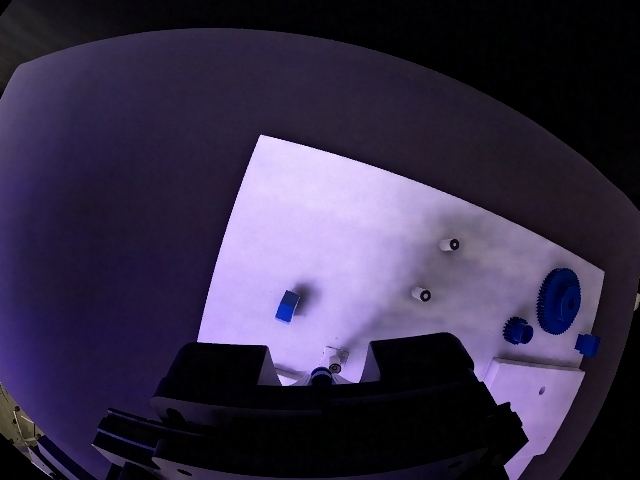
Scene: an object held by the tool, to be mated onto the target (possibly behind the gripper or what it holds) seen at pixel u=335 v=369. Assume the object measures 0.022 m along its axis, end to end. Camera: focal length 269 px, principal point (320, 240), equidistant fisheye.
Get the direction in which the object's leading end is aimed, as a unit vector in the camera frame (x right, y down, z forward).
[-0.02, 0.18, 0.98]
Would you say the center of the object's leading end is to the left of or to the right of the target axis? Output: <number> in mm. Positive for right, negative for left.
-9
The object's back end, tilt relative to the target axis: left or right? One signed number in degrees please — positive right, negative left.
1.6
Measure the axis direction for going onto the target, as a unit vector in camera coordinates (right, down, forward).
[0.01, 0.05, 1.00]
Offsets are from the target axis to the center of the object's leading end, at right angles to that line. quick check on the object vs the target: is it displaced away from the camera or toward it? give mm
away from the camera, 2 mm
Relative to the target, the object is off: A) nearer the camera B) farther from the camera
B
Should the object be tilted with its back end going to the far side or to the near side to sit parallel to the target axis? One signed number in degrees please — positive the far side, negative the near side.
7.5
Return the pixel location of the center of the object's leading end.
(321, 377)
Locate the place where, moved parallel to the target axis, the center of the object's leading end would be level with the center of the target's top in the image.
(321, 372)
